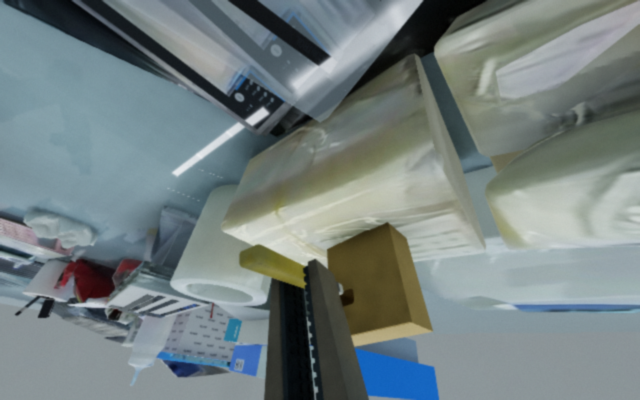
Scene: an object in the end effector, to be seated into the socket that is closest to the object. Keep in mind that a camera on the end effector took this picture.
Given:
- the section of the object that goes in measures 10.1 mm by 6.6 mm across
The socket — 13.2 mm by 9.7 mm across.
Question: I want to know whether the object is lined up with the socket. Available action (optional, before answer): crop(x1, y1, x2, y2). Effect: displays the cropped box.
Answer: crop(300, 240, 400, 340)
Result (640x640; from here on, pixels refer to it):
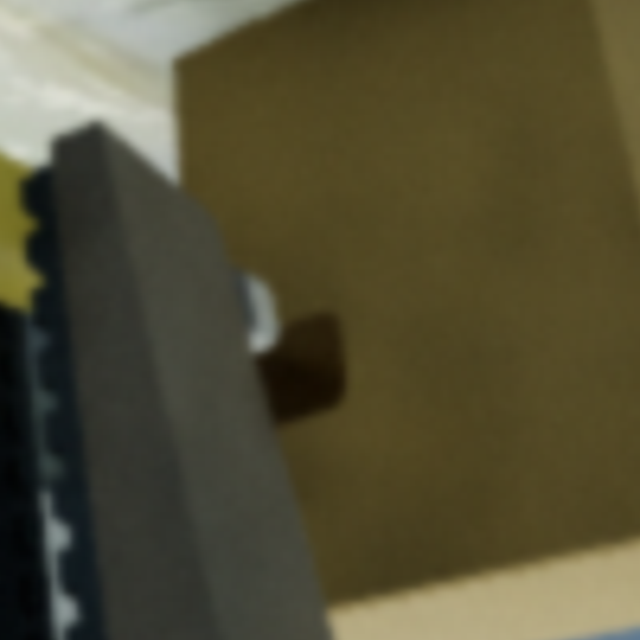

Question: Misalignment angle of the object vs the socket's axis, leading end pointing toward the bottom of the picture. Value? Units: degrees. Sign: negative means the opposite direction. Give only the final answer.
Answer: 0

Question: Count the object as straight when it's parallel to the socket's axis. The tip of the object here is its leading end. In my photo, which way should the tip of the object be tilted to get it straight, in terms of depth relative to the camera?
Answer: Toward the camera

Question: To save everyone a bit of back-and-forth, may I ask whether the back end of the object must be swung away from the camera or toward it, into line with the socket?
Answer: Away

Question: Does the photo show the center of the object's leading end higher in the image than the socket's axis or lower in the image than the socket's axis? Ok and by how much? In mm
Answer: 1.8 mm higher

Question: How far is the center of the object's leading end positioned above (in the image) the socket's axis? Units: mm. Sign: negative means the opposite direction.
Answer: +1.8

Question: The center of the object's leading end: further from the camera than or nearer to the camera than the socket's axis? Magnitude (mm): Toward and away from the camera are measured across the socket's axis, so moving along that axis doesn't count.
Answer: 0.3 mm nearer

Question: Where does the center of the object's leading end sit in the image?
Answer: (233, 326)

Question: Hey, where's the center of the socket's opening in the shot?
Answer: (291, 371)

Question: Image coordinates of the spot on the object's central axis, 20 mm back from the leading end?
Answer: (146, 290)

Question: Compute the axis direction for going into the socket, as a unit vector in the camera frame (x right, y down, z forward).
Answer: [0.69, 0.48, 0.55]
